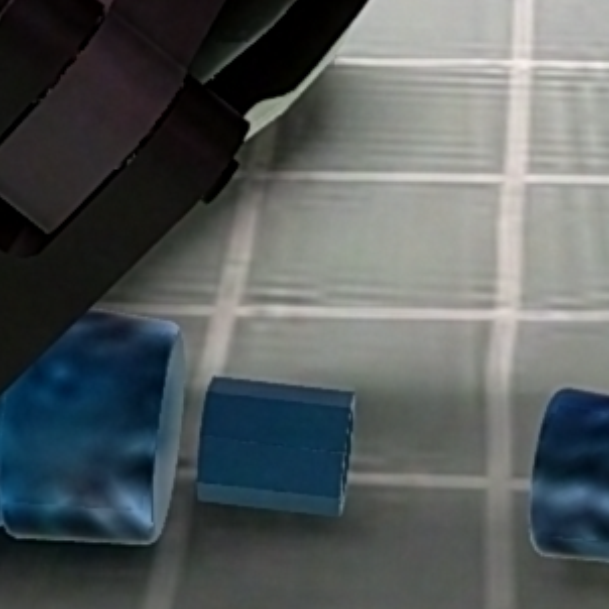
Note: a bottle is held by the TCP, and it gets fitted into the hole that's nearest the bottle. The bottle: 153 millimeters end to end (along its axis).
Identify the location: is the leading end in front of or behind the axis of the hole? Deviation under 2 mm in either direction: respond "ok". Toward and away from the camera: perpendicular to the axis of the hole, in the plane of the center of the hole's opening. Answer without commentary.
Behind

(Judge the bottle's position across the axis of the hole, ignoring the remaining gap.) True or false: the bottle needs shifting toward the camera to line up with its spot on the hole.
True

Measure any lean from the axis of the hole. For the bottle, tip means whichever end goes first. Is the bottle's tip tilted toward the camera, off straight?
No.

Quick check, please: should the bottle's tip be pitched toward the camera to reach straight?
Yes

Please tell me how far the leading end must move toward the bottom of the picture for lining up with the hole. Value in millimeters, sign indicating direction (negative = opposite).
-1.2

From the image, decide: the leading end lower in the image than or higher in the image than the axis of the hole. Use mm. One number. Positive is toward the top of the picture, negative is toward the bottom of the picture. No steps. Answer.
-1.2

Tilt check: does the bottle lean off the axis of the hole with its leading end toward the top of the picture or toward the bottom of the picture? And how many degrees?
1.1° up
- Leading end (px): (348, 454)
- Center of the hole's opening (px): (545, 470)
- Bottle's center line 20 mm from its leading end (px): (178, 435)
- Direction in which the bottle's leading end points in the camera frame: [0.99, 0.11, -0.06]
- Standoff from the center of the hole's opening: 24.9 mm
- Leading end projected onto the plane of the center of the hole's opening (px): (557, 482)
